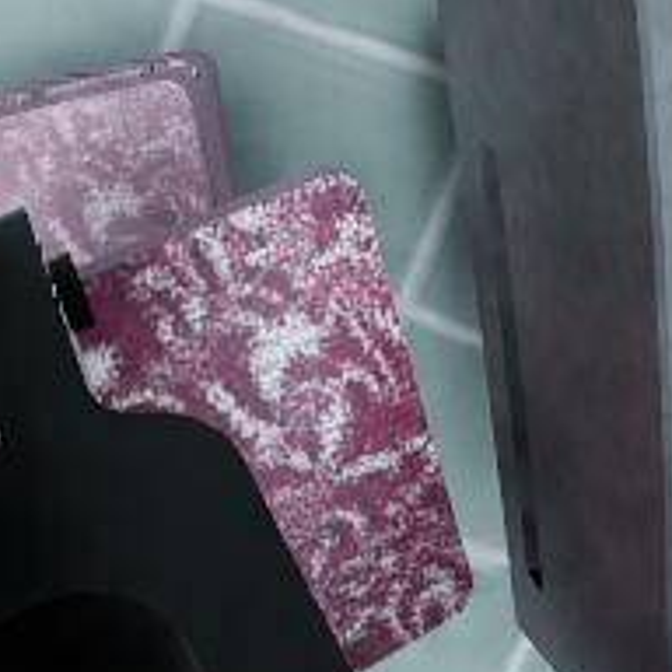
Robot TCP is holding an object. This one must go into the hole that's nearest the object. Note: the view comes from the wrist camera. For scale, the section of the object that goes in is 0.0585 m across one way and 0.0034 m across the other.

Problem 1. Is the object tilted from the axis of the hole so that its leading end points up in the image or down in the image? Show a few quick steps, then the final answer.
Leading end at [419, 395]
20 mm back along its center line: [274, 473]
If it were straight, that would be at [254, 444]
The difference has a component of 33.6 px down in the image
At about 9.04 px/mm, that's 33.6 / 9.04 = 3.7 mm
Its back end leans asin(3.7 / 20) = 11° that way, so its leading end points up in the image
Answer: Up
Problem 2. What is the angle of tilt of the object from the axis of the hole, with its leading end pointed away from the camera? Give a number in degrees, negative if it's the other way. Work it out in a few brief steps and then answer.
If it were straight, the object would be seen about 75° from end-on
It's seen about 63° from end-on
Its back end leans 75 - 63 = 12° towards the camera, so its leading end points away from the camera
Answer: 12
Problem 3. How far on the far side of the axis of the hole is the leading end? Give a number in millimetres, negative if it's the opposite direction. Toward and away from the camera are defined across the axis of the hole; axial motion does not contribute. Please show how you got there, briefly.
Leading end at [419, 395], hole at [514, 384]
Gap along the axis ≈ 12.2 mm
Pushed straight in, it lands at [513, 367]
Its miss has a component of 4.3 px towards the camera
Scale that way ≈ 2.92 px/mm
Offset = 4.3 / 2.92 = 1.5 mm
Answer: -1.5
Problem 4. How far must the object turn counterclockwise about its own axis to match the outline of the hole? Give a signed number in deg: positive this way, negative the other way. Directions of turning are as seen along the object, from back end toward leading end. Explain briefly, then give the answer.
Across its leading end, its midline runs from [353, 165] to [474, 588]
Matched to the hole, that would run from [364, 167] to [464, 582]
So it's rolled about 4° counterclockwise
Answer: -4
